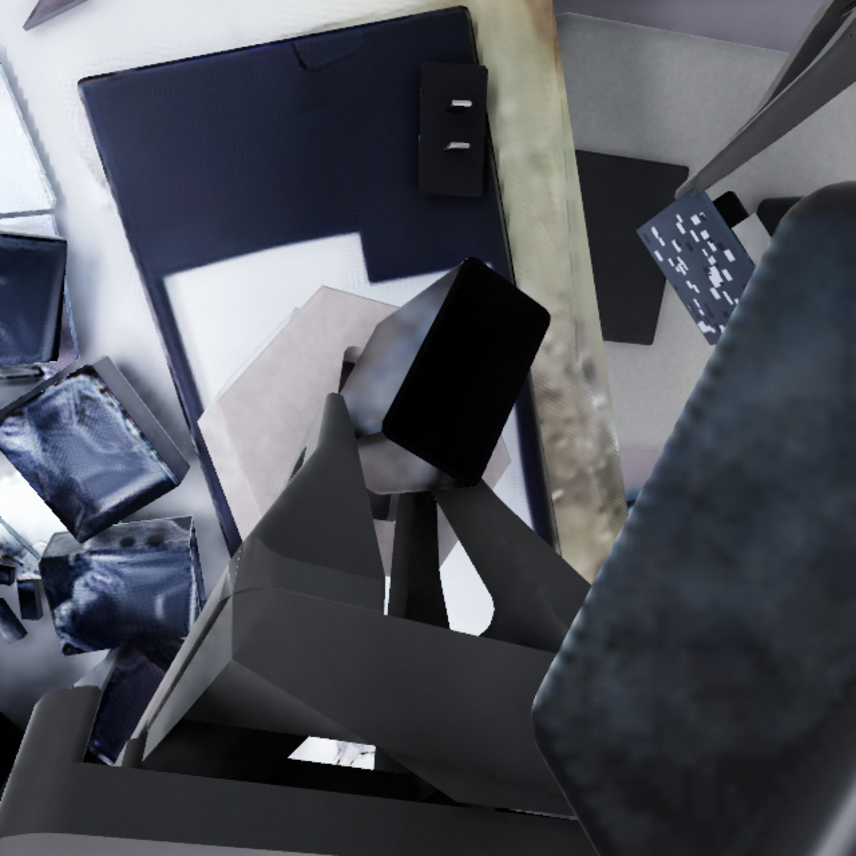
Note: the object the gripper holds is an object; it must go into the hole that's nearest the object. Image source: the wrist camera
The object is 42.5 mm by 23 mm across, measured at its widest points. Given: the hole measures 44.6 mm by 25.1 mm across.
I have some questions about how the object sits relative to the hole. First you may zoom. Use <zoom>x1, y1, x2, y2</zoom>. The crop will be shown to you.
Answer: <zoom>180, 180, 600, 600</zoom>
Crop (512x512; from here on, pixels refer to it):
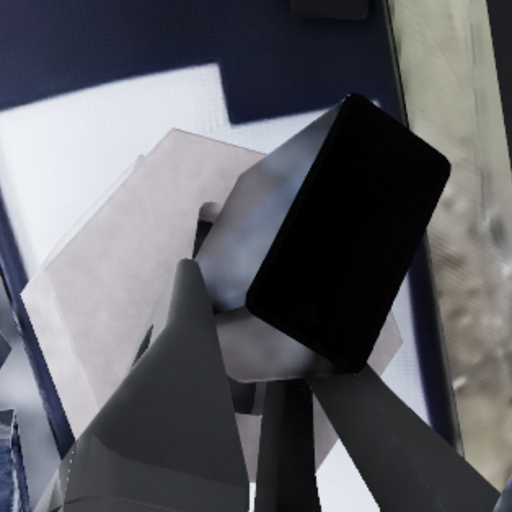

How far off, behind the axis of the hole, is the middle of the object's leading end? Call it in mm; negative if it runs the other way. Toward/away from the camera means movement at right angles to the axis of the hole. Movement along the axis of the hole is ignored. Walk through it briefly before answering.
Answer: Leading end at [244, 275], hole at [240, 309]
Gap along the axis ≈ 1.7 mm
Pushed straight in, it lands at [241, 276]
Its miss has a component of 11.8 px away from the viewer
Scale that way ≈ 4.24 px/mm
Offset = 11.8 / 4.24 = 2.8 mm
Final answer: 2.8

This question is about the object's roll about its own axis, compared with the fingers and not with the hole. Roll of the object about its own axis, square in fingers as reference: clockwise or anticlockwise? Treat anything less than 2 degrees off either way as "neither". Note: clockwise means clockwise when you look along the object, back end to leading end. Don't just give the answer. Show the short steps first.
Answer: Across its leading end, its midline runs from [199, 248] to [286, 301]
Square in the fingers, that would run from [195, 258] to [290, 291]
So it's rolled about 12° clockwise
Final answer: Clockwise

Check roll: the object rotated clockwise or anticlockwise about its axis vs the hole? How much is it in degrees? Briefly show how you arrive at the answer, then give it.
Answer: Across its leading end, its midline runs from [199, 248] to [286, 301]
Matched to the hole, that would run from [193, 264] to [291, 285]
So it's rolled about 19° clockwise
Final answer: Clockwise, 19 degrees

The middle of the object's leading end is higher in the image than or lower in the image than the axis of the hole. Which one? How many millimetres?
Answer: Higher, 6.8 mm

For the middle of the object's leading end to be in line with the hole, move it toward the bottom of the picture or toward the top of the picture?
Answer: Down

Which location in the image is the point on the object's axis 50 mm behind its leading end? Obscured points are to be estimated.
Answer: [352, 231]

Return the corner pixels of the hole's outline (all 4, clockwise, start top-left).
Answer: [201, 198], [304, 224], [279, 419], [169, 403]

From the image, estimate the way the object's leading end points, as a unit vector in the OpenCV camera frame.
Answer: [-0.42, 0.12, 0.90]
